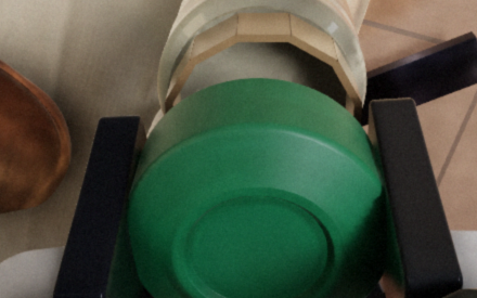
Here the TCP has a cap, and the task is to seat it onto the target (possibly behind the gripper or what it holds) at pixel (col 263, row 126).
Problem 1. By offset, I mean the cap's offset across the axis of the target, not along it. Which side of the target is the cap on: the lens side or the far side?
the far side
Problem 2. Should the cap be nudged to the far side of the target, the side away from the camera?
No
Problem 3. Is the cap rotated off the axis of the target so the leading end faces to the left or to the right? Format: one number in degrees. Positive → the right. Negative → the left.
-0.4
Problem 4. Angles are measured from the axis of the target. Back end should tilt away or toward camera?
toward
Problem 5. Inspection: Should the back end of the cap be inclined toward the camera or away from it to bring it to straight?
The back end should be inclined 4.1° toward the camera.
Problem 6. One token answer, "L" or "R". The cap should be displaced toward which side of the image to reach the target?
R
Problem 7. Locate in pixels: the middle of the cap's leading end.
(257, 183)
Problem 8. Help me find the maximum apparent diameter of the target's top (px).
197
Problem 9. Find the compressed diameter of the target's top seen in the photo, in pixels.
175
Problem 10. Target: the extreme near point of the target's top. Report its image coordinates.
(263, 32)
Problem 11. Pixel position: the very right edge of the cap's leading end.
(378, 184)
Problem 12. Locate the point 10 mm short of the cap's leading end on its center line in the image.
(257, 220)
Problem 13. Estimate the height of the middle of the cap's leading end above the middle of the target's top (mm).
8.0
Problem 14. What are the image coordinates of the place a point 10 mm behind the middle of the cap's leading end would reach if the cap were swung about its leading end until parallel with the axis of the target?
(257, 217)
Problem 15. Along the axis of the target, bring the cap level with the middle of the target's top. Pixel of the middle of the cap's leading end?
(258, 159)
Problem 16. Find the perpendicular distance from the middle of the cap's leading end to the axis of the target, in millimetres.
6.8
